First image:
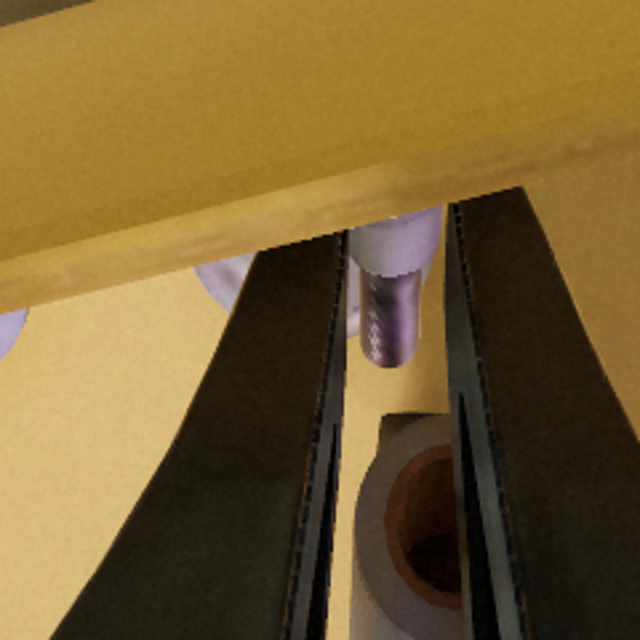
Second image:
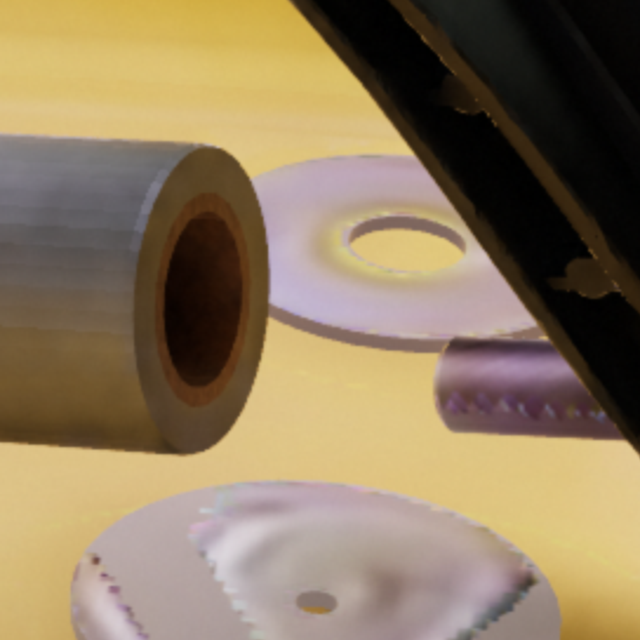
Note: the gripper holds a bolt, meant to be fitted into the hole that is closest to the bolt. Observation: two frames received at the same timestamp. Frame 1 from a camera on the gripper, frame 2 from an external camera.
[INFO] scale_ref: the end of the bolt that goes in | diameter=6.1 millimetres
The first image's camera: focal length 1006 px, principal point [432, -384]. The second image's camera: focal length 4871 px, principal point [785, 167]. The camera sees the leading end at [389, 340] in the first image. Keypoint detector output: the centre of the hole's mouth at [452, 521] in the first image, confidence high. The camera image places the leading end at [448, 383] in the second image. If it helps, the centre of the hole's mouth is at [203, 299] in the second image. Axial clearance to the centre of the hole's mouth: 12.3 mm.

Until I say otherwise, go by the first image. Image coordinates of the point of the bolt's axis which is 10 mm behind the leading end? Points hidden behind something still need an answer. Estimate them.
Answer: [390, 273]
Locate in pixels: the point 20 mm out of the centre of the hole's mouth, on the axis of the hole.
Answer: [466, 391]
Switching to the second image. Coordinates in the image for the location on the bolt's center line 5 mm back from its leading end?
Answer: [521, 387]
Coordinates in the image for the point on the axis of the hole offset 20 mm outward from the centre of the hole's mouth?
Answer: [500, 318]
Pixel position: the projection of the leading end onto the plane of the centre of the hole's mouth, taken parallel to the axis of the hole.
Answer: [271, 371]
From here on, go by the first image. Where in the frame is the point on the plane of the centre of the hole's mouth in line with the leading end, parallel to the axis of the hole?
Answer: [385, 416]
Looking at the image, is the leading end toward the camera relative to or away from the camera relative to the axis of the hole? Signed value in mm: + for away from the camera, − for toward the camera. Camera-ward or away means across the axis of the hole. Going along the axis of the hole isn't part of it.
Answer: 8.5
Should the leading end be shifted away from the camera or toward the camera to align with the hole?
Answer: Toward
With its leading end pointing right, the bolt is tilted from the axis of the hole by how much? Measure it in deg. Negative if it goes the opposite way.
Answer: 1
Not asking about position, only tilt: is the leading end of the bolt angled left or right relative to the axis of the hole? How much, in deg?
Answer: 1° right
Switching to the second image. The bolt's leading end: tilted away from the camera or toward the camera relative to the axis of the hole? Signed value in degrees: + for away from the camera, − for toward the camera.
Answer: -1
